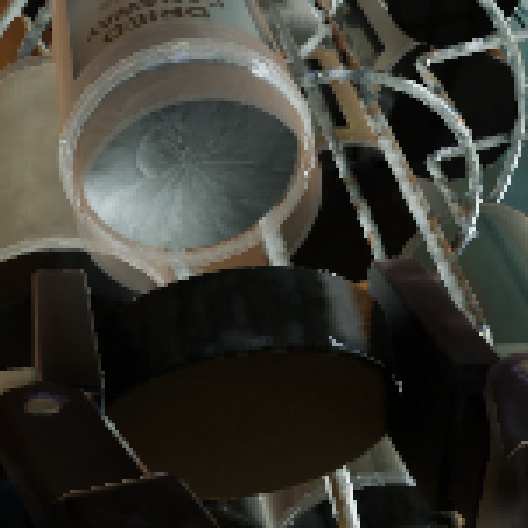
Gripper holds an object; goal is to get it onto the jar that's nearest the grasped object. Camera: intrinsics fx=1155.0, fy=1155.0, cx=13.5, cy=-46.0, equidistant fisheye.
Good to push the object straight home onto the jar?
No. Swing the object's tail end 3.5° right and 15.6° towards the camera, pivoting on its leading end. Shift the object 7.2 mm towards the camera. Then push it straight on.

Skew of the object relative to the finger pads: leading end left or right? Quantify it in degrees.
0.4° left

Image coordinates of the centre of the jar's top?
[199, 203]

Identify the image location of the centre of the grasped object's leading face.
[234, 356]

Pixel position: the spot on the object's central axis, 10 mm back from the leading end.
[242, 417]

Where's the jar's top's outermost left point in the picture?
[77, 232]

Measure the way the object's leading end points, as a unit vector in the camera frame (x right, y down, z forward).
[-0.01, -0.61, 0.79]

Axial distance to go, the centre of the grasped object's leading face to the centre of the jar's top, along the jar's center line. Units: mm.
29.1 mm

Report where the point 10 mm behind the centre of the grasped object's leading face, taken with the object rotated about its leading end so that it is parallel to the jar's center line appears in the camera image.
[244, 405]

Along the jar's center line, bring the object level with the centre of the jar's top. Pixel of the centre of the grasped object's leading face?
[206, 238]
